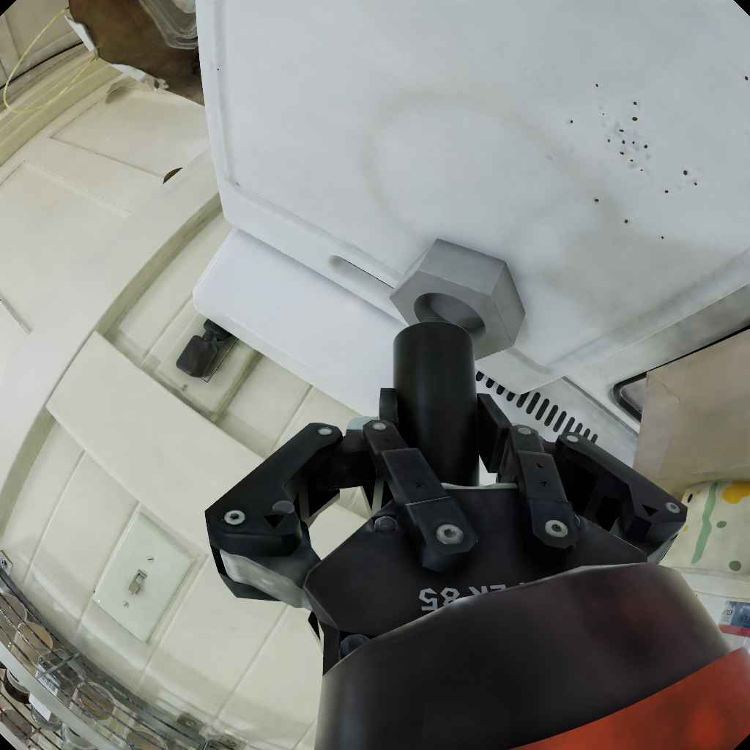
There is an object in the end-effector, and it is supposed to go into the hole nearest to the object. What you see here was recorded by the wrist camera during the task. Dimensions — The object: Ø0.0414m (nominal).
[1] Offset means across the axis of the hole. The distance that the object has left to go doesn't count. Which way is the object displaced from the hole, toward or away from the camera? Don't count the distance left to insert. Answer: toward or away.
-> toward

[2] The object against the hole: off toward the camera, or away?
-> toward the camera

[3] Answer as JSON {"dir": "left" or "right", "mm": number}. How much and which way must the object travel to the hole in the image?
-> {"dir": "right", "mm": 2.2}

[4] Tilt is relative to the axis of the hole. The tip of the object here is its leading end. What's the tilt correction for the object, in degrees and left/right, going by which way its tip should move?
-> 25° right

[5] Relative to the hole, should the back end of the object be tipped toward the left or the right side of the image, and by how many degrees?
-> Toward the left side, 25 degrees

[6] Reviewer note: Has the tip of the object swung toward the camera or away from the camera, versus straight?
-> The tip has swung 7° away from the camera.
